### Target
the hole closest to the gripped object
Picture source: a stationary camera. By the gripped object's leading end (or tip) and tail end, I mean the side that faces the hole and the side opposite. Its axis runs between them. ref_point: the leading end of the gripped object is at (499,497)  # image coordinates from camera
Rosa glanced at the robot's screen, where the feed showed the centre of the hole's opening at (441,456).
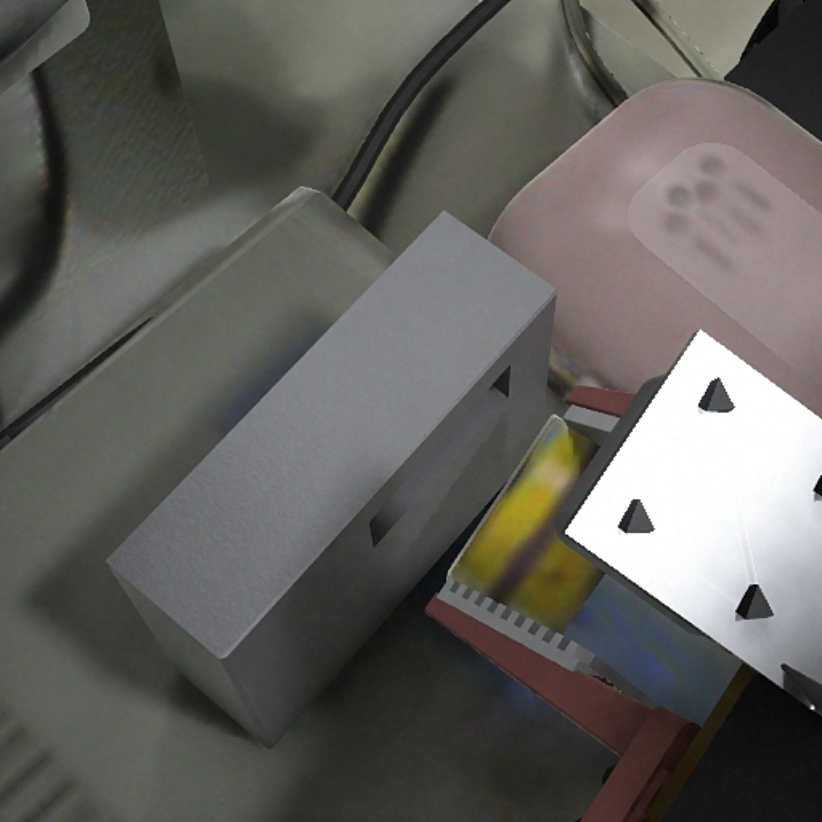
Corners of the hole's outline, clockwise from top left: (510,363), (508,397), (373,548), (368,520)
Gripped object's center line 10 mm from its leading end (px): (547,528)
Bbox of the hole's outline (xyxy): [368, 363, 510, 548]
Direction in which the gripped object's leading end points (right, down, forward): [-0.84, -0.55, 0.01]
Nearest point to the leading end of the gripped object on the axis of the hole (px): (497,499)
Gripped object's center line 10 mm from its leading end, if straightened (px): (544,531)
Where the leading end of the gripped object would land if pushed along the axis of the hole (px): (443,454)

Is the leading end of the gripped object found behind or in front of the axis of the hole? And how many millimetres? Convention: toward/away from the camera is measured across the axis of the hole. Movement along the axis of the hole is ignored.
0.1 mm behind

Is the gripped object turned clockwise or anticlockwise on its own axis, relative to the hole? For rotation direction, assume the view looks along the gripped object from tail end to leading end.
Anticlockwise

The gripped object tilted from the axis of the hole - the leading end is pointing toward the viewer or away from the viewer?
Toward

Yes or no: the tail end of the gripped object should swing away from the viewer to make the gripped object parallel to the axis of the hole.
No

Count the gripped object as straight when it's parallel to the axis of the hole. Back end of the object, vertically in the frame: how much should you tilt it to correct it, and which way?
4°, down
